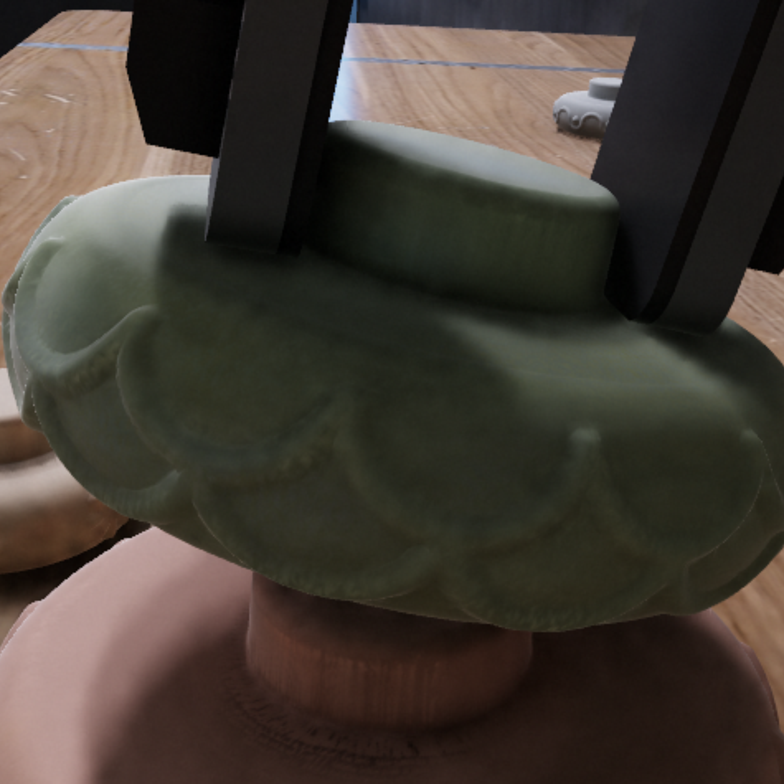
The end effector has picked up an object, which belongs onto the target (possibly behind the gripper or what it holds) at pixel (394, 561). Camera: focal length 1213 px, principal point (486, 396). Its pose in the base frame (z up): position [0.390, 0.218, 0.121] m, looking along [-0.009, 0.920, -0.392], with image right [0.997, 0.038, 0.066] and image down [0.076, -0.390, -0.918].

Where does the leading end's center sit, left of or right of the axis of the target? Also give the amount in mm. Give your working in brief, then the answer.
Leading end at (400, 452), target at (394, 561)
Gap along the axis ≈ 11.0 mm
Pushed straight on, it lands at (395, 561)
Its miss has a component of 1.3 px right
Scale that way ≈ 11.0 px/mm
Offset = 1.3 / 11.0 = 0.1 mm
So: Right, 0.1 mm
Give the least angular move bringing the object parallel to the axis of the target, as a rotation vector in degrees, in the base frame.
[5, -10, 0]
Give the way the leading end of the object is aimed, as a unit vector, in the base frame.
[-0.17, -0.09, -0.98]
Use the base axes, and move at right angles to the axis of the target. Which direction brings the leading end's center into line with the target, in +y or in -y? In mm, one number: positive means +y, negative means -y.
0.0
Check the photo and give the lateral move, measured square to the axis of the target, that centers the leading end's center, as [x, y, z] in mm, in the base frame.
[-0.1, 0.0, 0.0]
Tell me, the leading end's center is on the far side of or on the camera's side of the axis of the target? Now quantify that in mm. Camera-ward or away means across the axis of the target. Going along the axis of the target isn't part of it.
0.0 mm
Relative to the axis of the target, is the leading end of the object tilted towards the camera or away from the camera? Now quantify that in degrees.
Towards, 4 degrees
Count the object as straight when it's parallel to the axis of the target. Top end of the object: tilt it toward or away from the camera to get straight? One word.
toward
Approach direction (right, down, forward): [-0.07, 0.92, 0.39]
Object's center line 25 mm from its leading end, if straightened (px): (412, 170)
